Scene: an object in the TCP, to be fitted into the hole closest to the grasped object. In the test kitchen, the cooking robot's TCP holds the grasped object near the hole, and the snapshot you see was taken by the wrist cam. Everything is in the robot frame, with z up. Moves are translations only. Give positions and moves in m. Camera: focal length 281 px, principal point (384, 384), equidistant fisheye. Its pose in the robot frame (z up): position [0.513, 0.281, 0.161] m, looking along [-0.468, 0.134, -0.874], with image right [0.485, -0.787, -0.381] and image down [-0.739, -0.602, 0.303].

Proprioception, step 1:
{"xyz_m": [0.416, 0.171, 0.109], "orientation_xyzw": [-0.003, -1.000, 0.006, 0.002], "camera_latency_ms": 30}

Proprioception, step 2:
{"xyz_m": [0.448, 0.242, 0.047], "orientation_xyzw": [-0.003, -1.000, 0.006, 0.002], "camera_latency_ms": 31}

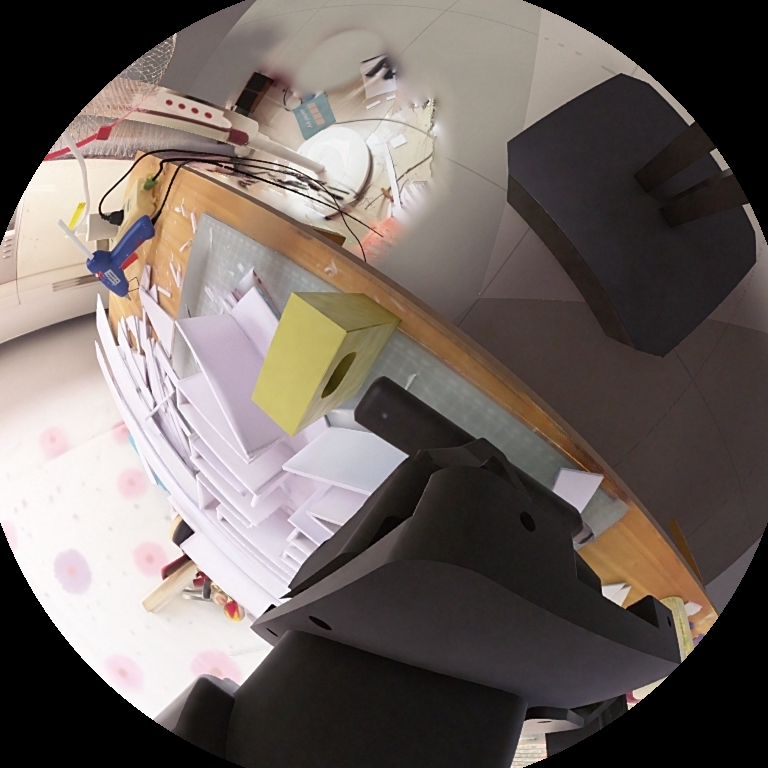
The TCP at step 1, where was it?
[0.416, 0.171, 0.109]

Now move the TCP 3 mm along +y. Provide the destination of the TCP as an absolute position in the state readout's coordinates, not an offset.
[0.448, 0.245, 0.047]
